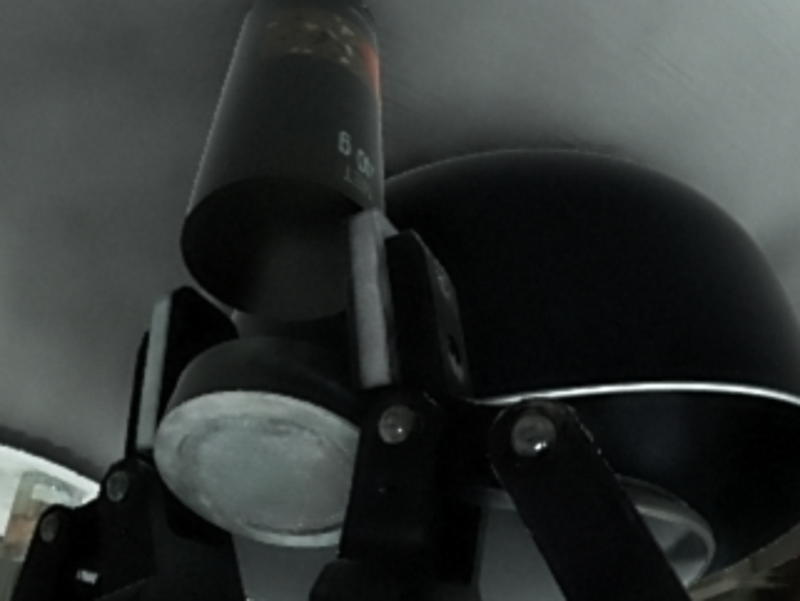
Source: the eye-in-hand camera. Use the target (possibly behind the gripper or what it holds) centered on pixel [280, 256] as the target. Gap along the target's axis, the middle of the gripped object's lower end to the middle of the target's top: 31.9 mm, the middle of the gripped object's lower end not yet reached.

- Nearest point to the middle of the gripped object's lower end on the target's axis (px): (262, 397)
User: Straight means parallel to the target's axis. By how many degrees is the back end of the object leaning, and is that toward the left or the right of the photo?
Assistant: 7.9°, toward the left.
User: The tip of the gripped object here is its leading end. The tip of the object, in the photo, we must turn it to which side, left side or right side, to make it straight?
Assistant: left
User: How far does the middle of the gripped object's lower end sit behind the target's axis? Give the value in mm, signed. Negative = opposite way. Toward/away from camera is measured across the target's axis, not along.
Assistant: 9
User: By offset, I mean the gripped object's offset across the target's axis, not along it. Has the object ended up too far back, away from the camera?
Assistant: Yes
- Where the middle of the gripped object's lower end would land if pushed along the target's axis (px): (299, 286)
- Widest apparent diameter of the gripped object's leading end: 230 px
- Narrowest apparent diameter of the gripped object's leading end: 148 px
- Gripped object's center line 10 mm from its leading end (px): (274, 468)
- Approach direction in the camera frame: [0.06, -0.73, 0.68]
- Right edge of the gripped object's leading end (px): (401, 447)
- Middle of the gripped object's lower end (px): (286, 424)
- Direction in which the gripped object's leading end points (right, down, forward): [0.17, -0.56, 0.81]
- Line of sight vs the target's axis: 47.1°
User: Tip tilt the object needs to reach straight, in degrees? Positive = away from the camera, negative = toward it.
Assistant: -11.2°
